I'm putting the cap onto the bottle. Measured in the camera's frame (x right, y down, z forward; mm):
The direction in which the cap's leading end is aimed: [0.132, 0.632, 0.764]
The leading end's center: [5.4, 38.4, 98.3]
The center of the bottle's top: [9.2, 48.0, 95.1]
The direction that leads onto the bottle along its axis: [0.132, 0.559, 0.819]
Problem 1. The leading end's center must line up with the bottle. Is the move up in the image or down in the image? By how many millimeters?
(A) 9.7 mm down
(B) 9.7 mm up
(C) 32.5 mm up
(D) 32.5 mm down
A
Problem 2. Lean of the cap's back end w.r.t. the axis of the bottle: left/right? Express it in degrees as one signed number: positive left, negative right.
0
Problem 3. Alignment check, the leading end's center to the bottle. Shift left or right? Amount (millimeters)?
right, 3.4 mm
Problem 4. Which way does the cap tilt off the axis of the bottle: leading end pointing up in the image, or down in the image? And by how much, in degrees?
down, 5°
